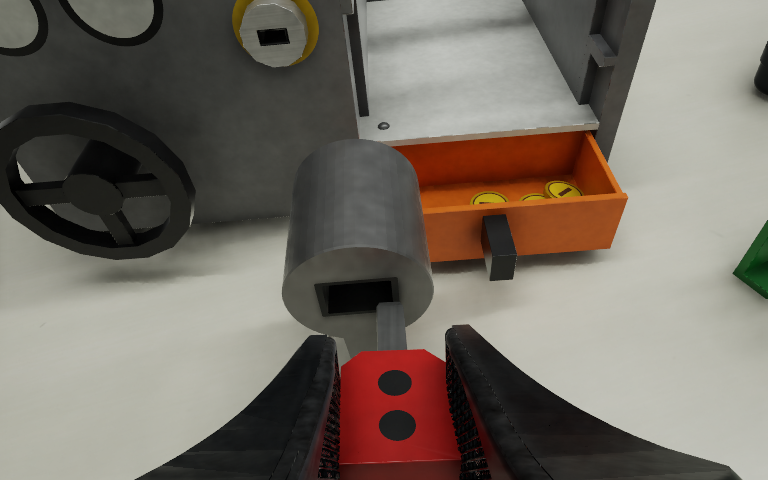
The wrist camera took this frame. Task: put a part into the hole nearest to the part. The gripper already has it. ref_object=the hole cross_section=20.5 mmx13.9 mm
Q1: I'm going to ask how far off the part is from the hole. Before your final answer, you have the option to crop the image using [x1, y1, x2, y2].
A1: [190, 160, 510, 480]
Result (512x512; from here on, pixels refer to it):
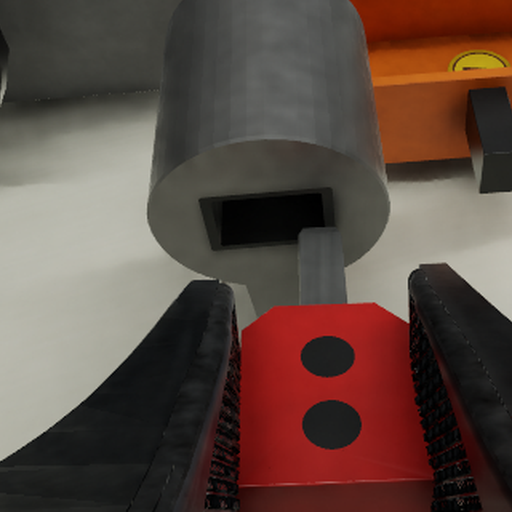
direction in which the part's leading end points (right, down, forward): [-0.03, -0.53, 0.85]
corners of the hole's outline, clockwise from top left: [209, 201], [321, 192], [325, 237], [221, 246]

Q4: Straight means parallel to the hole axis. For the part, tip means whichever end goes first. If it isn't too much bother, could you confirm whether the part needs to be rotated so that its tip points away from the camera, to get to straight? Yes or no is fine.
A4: No
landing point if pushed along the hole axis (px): [318, 222]
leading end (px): [319, 229]

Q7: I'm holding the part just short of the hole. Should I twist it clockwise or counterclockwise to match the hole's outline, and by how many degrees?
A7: Counterclockwise, 3 degrees.
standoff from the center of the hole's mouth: 1.5 mm

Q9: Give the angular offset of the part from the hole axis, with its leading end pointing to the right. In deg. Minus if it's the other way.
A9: 1
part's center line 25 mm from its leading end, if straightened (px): [327, 349]
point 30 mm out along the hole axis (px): [272, 367]
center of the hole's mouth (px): [269, 220]

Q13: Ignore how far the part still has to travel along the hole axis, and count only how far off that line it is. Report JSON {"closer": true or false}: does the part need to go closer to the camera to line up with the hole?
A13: {"closer": true}

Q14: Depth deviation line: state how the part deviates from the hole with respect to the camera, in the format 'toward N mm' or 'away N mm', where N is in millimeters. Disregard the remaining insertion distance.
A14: away 1.5 mm
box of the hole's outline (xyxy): [209, 192, 325, 246]

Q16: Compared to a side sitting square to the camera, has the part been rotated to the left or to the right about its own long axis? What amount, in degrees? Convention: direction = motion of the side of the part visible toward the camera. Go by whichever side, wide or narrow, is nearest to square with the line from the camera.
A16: 2° right
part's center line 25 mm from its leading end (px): [324, 325]
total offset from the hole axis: 9.4 mm
